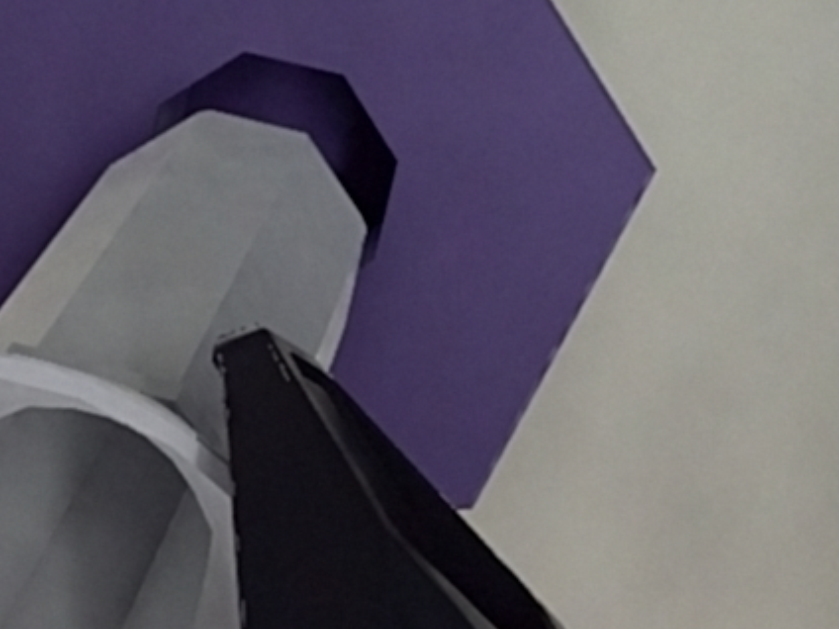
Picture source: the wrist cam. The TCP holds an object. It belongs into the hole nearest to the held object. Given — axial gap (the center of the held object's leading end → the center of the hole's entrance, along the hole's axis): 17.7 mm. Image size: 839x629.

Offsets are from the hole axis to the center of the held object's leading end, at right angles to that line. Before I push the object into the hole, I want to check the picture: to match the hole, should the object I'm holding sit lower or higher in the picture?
higher
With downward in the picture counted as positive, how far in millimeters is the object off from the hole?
+2 mm
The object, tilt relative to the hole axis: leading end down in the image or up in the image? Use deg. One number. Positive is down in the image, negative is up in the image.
-11.5
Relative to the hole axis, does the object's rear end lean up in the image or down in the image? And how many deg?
11.5° down
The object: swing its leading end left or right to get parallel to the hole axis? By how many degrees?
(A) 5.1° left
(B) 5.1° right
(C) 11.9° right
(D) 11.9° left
A
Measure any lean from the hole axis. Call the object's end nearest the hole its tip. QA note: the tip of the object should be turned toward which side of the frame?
Left
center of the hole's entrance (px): [266, 182]
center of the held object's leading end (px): [236, 230]
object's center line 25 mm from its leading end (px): [175, 342]
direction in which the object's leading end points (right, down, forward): [0.11, -0.24, 0.96]
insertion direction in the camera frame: [0.02, -0.05, 1.00]
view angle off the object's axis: 22.8°
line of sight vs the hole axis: 8.9°
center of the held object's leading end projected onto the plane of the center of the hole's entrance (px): [255, 203]
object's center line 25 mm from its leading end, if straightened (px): [202, 279]
